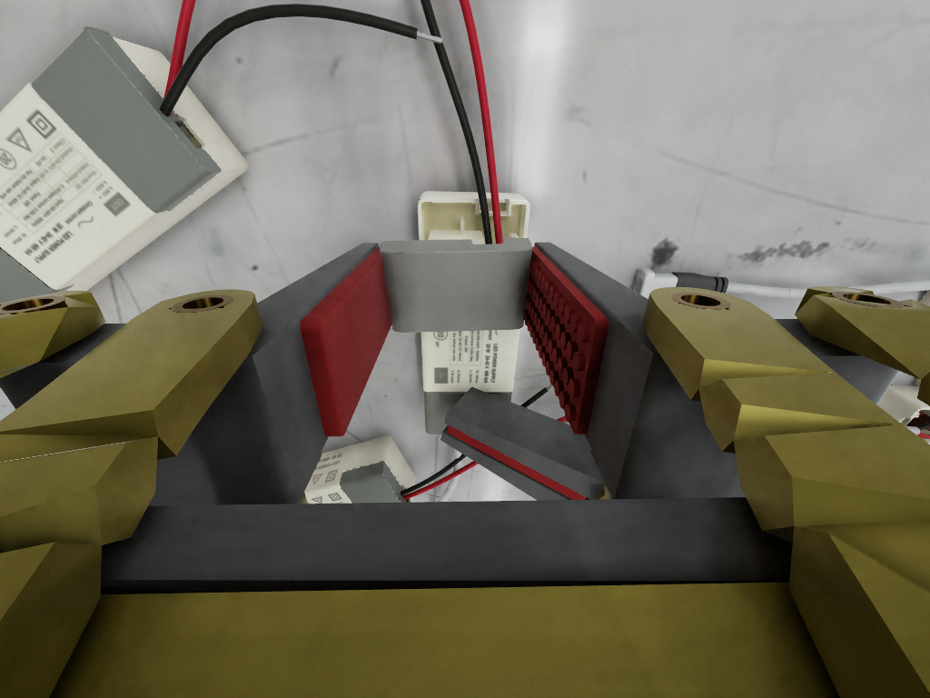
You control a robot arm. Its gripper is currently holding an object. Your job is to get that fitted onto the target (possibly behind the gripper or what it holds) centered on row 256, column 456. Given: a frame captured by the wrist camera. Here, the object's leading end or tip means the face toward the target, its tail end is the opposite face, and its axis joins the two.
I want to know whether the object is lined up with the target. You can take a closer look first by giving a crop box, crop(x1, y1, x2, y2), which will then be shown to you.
crop(390, 190, 560, 360)
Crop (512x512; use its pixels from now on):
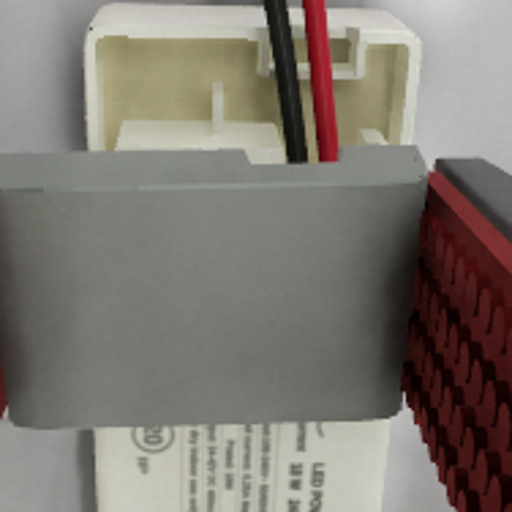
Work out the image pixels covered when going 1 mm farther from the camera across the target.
8.3
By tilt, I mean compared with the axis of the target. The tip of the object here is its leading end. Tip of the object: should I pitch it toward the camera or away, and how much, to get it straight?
Away, 7.6°
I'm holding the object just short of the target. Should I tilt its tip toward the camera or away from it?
Away from the camera.
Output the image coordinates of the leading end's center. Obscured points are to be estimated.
(201, 245)
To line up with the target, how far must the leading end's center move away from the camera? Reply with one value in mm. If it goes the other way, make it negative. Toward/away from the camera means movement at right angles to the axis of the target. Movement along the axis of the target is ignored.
0.4
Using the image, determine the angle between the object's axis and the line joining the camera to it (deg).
25.7
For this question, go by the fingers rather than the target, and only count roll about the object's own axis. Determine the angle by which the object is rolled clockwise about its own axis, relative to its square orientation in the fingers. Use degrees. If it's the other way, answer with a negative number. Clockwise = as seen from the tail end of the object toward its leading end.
-0.6
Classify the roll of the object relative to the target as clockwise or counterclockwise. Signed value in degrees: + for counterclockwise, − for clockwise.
2.2
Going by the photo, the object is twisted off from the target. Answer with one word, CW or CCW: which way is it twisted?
CCW
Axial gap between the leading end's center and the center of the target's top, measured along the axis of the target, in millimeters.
18.2 mm
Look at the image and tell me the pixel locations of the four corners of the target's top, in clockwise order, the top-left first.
(113, 143), (286, 147), (280, 253), (116, 251)
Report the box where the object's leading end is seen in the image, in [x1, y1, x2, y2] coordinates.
[17, 139, 378, 340]
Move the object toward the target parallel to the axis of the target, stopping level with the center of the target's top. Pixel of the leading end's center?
(199, 196)
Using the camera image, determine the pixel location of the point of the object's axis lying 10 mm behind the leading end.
(202, 290)
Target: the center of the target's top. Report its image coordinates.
(199, 200)
